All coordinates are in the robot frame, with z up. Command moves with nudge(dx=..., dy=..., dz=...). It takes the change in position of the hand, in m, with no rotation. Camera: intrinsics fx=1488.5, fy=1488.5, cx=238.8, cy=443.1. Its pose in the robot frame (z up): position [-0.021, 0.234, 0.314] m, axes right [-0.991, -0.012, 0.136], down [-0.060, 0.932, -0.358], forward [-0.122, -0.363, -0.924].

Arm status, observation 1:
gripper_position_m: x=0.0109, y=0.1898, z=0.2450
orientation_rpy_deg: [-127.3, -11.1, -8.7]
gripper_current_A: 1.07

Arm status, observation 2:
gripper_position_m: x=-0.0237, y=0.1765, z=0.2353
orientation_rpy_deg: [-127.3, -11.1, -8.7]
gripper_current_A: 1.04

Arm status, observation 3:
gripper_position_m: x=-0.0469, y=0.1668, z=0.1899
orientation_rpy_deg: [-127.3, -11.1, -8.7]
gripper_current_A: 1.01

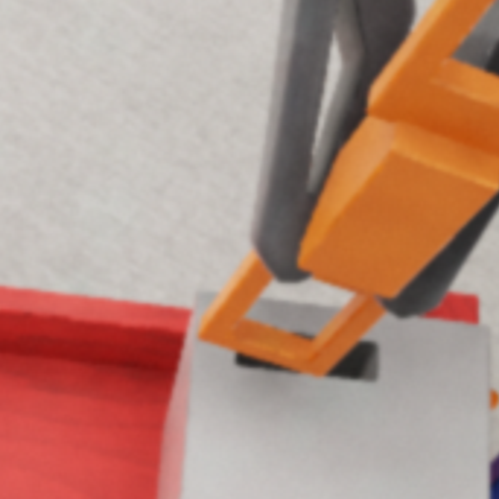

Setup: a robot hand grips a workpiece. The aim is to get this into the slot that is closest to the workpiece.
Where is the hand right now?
x=-0.0469, y=0.1668, z=0.1899

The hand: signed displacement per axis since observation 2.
x=-0.0232, y=-0.0097, z=-0.0454

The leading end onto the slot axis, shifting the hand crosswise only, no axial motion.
nudge(dx=-0.0068, dy=-0.0040, dz=0.0000)

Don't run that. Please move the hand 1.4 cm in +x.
nudge(dx=0.0140, dy=0.0000, dz=0.0000)
